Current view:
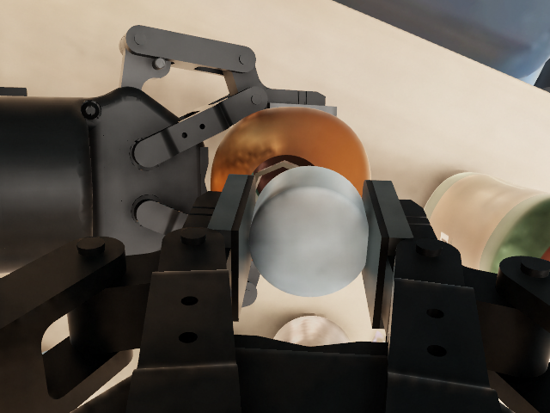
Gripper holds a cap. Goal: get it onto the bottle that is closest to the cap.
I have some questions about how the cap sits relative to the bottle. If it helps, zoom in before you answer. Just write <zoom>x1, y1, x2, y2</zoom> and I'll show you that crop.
<zoom>210, 120, 430, 340</zoom>
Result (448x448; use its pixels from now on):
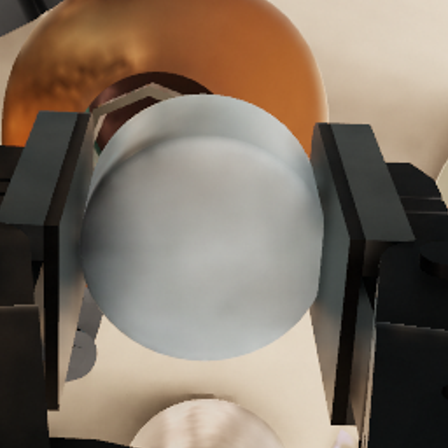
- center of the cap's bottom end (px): x=202, y=199
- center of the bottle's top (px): x=149, y=164
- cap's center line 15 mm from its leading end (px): x=203, y=248
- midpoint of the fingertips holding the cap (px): x=199, y=207
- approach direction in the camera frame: [0.06, -0.11, 0.99]
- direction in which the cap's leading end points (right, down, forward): [0.05, -0.38, 0.92]
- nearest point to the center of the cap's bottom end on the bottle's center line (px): x=138, y=188
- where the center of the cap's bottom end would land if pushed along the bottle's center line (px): x=203, y=173
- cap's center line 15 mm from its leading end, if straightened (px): x=202, y=215

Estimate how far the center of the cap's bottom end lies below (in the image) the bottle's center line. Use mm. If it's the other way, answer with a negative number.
1.3

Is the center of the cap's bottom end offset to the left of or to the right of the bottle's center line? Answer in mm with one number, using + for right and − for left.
8.5

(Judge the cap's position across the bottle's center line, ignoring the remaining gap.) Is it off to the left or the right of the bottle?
right

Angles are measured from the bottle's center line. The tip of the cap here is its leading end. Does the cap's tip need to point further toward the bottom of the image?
Yes

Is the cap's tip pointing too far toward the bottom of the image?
No
